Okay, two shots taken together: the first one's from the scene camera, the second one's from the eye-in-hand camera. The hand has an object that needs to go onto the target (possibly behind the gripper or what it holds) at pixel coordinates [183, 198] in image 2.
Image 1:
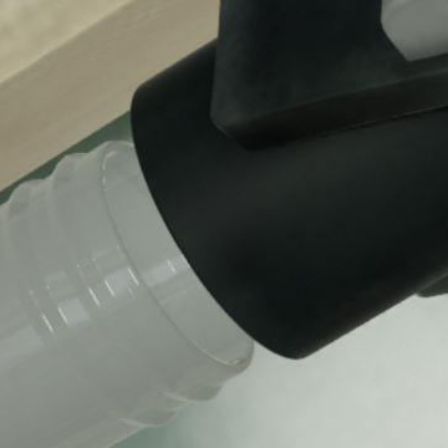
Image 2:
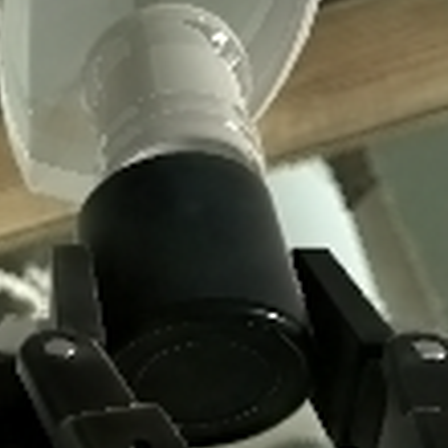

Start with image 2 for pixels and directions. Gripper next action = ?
Shift the object 0.29 cm right and 0.20 cm closer to the camera. Then guide it straight on.

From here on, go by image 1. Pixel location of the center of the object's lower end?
x=224, y=222

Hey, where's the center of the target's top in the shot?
x=180, y=254

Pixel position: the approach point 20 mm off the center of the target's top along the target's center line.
x=308, y=178

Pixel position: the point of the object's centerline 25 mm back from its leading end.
x=385, y=127

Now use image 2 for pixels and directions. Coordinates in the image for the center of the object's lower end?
x=174, y=228

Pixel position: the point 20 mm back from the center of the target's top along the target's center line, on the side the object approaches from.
x=195, y=266

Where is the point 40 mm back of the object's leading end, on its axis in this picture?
x=202, y=384

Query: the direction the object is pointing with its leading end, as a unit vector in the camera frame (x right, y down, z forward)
[-0.01, -0.69, 0.72]

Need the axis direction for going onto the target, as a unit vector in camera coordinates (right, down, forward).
[-0.01, -0.70, 0.71]

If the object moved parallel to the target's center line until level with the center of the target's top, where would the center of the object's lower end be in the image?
x=170, y=208

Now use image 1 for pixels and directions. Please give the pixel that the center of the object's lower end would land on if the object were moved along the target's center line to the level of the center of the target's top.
x=185, y=245

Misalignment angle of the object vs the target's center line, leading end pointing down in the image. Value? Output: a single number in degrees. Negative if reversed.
0
